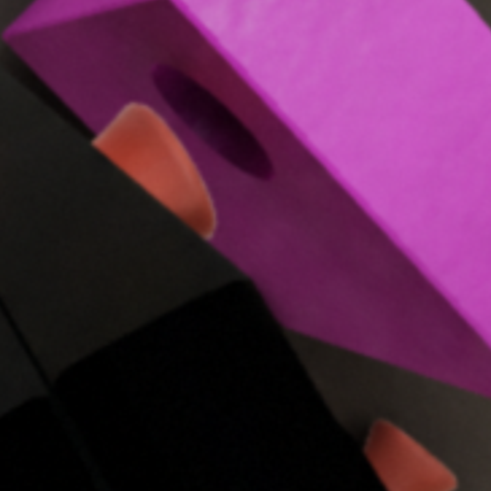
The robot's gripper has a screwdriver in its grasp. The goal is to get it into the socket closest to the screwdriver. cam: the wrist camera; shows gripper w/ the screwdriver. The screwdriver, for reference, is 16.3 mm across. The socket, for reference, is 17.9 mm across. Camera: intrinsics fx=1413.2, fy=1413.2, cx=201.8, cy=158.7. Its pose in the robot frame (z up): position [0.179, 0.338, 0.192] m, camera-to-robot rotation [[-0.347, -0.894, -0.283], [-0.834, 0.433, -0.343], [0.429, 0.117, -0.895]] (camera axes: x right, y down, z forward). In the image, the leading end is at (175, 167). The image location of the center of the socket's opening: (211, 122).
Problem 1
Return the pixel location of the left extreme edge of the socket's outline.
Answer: (150, 65)

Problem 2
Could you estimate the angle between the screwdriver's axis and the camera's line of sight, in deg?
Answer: 77 deg

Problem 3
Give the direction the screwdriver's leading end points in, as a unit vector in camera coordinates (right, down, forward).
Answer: [0.83, -0.50, 0.24]

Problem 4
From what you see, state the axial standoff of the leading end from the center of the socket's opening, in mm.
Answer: 7.1 mm

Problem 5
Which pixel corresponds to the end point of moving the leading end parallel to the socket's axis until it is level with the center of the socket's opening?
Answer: (220, 119)

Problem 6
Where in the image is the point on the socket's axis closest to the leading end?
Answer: (168, 169)

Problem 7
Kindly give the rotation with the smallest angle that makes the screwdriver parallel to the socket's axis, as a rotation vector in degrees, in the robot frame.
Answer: [4, 2, 15]

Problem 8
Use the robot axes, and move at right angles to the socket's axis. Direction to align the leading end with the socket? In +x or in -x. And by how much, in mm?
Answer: -x, 0.8 mm

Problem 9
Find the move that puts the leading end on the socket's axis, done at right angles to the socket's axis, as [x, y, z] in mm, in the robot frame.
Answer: [-0.8, -0.3, -3.3]

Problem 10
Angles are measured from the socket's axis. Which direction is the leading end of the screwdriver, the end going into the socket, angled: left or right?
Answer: right

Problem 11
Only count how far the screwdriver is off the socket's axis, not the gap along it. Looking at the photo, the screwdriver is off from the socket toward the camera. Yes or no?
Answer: Yes

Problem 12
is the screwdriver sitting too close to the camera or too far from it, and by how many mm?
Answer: too close to the camera, 3.4 mm

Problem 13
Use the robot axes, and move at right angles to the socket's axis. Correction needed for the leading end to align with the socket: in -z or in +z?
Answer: -z

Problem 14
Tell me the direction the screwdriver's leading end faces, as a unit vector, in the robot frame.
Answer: [0.09, -0.99, 0.08]

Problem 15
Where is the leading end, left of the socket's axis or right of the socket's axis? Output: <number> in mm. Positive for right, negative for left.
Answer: +0.5
